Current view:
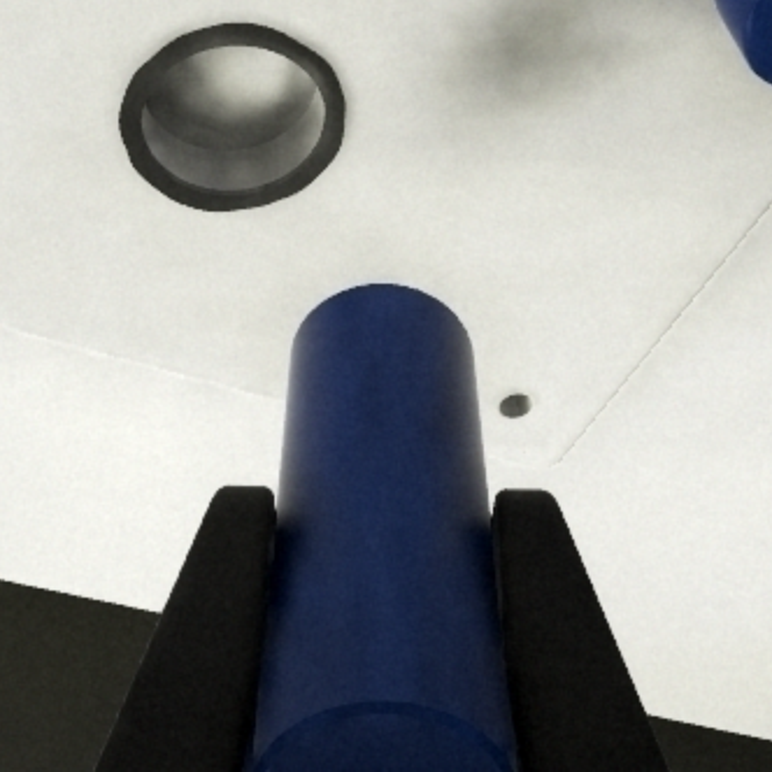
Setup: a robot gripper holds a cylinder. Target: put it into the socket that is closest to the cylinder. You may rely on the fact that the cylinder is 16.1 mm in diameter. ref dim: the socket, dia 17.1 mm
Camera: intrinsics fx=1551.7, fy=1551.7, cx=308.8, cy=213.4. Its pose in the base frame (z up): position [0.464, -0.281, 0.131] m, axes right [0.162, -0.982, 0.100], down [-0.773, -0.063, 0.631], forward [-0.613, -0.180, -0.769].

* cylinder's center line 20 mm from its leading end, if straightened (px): (416, 540)
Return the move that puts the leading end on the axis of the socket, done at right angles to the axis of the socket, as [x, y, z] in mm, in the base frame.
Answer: [9.6, 13.1, 0.0]
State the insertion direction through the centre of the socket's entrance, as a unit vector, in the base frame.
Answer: [0.00, 0.00, -1.00]
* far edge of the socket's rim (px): (247, 194)
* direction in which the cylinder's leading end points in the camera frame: [0.04, -0.46, 0.89]
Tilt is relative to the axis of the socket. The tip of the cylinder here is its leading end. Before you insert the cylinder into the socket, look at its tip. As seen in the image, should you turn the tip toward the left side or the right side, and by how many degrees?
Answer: The left side, 6.4 degrees
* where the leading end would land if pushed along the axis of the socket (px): (353, 212)
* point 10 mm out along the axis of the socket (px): (241, 190)
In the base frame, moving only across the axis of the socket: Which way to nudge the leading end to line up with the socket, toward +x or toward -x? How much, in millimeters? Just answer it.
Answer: +x, 9.6 mm
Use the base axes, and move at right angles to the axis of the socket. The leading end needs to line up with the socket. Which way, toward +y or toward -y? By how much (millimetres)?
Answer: +y, 13.1 mm
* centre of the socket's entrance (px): (234, 123)
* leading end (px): (381, 360)
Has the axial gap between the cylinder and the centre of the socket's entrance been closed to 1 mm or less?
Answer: no
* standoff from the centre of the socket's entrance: 20.6 mm
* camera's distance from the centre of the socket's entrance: 14.5 cm
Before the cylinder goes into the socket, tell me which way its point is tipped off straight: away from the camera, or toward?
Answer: Away
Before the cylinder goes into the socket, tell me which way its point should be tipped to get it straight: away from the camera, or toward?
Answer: Toward
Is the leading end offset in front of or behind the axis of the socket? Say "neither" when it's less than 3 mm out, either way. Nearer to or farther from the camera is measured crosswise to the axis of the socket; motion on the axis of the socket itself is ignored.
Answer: behind
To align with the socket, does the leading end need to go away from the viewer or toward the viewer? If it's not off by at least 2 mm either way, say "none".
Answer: toward
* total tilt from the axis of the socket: 14.6°
